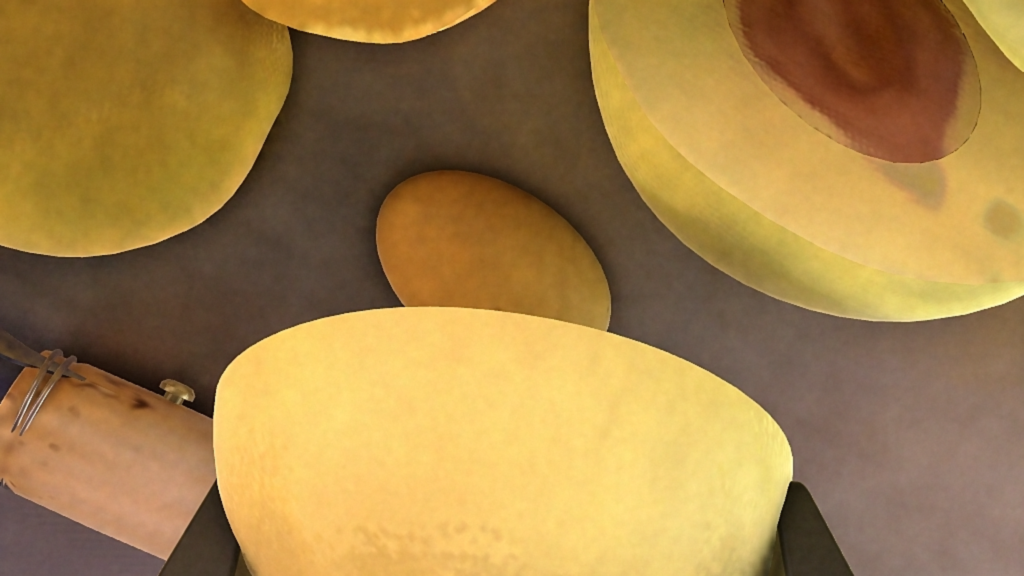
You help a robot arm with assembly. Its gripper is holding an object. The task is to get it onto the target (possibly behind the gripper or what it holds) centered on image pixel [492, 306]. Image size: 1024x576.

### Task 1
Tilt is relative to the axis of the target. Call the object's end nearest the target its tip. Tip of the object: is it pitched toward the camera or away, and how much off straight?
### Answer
Toward, 29°

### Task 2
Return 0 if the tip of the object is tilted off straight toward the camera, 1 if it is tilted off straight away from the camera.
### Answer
0

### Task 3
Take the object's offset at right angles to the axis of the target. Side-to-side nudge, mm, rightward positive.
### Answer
-5.0 mm

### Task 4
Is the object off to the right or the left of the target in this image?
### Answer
The right
